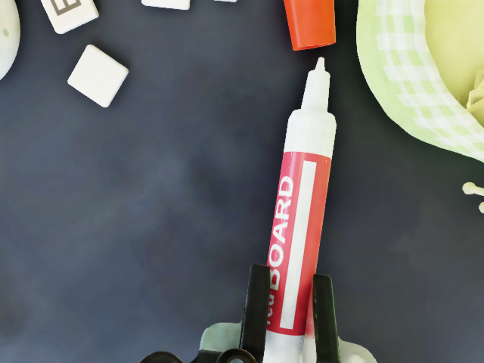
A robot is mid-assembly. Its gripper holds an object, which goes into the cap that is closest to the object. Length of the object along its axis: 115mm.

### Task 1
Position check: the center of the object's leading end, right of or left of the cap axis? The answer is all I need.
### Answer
Right
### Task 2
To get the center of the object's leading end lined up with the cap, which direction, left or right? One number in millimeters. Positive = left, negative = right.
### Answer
2.2
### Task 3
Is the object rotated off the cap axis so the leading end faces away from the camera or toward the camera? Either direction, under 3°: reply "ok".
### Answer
Away
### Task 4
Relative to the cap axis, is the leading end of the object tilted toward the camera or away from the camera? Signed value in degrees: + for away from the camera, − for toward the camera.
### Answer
19.5
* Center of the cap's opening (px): (314, 46)
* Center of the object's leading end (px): (321, 57)
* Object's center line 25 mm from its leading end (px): (312, 122)
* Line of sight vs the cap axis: 86.0°
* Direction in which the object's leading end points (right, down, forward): [0.15, -0.99, 0.07]
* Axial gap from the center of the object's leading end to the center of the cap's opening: 4.6 mm
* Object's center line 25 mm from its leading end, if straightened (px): (329, 123)
